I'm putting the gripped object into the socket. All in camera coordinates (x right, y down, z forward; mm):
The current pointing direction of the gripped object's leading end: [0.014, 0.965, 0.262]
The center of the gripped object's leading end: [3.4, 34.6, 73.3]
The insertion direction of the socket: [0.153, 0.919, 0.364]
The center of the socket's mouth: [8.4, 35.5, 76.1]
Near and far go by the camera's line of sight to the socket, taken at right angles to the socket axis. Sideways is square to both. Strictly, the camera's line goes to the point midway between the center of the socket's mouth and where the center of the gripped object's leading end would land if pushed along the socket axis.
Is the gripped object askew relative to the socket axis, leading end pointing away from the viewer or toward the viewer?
toward

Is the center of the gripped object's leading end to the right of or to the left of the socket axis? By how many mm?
5 mm left

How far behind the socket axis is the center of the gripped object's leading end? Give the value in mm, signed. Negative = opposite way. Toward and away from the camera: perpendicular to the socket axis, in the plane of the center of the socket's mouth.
-2

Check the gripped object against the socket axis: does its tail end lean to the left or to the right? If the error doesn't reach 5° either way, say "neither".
right
